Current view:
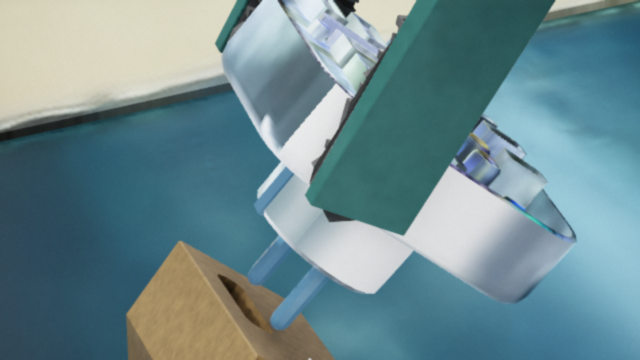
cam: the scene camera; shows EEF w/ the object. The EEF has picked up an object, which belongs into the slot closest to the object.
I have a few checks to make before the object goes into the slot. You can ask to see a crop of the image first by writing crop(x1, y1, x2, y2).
crop(140, 160, 340, 360)
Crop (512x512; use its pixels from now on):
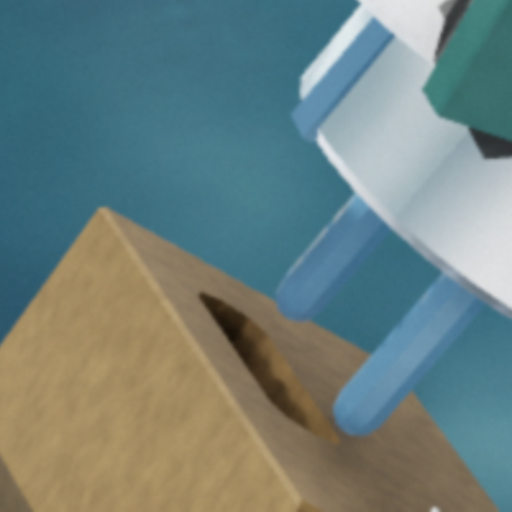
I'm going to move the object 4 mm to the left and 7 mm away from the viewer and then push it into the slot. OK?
No. Swing the object's tail end 4.5° to the left and 4.1° away from the viewer, pivoting on its leading end. Then make that move, and slide it straight in.
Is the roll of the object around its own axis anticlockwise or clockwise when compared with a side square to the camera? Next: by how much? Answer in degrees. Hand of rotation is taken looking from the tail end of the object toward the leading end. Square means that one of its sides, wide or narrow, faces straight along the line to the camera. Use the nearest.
34.2° anticlockwise
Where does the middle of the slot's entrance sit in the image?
(268,366)
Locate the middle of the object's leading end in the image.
(314,369)
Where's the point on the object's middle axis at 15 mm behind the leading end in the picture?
(419,247)
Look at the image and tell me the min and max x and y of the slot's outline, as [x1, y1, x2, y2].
[197, 292, 340, 443]
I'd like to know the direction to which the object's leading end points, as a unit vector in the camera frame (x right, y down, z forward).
[-0.63, 0.74, 0.22]
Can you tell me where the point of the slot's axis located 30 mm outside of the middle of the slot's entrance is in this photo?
(458,105)
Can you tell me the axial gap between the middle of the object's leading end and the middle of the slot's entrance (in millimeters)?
4
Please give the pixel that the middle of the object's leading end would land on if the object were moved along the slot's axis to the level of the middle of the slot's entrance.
(289,403)
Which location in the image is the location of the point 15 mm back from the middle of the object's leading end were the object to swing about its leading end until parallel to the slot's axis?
(410,237)
